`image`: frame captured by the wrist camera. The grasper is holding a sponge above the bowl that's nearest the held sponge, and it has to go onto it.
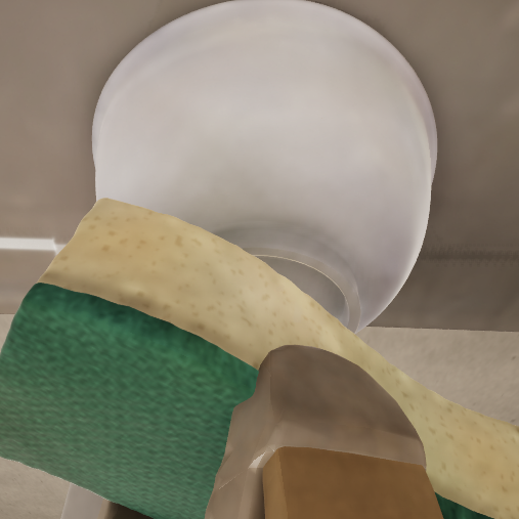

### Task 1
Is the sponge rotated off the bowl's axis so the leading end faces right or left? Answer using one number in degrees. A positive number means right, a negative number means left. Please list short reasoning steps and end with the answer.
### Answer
Leading end at (254, 381)
10 mm back along its center line: (246, 417)
If it were straight, that would be at (252, 418)
The difference has a component of 6.6 px left
At about 4.23 px/mm, that's 6.6 / 4.23 = 1.6 mm
Its tail end leans asin(1.6 / 10) = 9° that way, so its leading end points right
Answer: 9

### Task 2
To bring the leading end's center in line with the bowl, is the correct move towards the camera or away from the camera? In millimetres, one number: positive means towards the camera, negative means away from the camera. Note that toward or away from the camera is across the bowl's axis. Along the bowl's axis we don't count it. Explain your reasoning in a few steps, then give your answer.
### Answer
Leading end at (254, 381), bowl at (256, 319)
Gap along the axis ≈ 23.1 mm
Pushed straight on, it lands at (256, 309)
Its miss has a component of 9.3 px towards the camera
Scale that way ≈ 2.21 px/mm
Offset = 9.3 / 2.21 = 4.2 mm
Answer: -4.2

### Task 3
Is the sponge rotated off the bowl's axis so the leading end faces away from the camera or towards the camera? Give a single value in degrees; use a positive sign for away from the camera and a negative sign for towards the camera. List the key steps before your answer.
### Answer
If it were straight, the sponge would be seen about 58° from end-on
It's seen about 57° from end-on
Its tail end leans 58 - 57 = 1° towards the camera, so its leading end points away from the camera
Answer: 1

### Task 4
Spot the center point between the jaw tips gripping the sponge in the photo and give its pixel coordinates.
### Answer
(228, 414)

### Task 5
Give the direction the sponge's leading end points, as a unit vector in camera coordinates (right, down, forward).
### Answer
[0.22, -0.67, 0.71]

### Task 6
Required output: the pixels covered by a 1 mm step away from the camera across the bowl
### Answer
2.2
